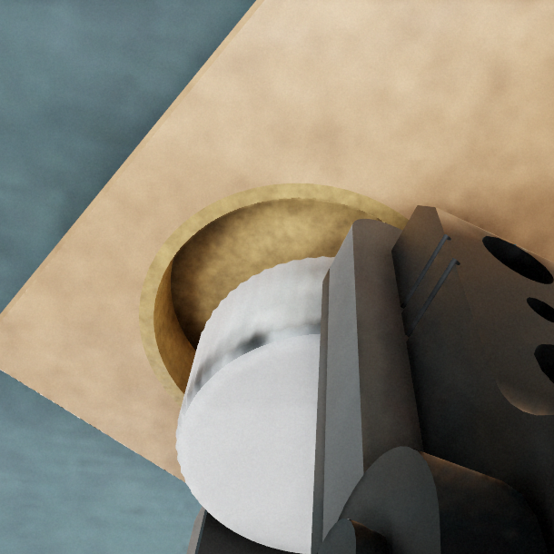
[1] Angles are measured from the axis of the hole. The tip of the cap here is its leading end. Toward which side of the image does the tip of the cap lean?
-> Left

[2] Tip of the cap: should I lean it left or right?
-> Right.

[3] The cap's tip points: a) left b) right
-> a

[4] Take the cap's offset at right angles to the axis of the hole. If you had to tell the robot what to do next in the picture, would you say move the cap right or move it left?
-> I'd say move it left.

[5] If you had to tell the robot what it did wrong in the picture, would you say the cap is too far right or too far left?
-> I'd say it's too far right.

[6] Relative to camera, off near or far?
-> Far
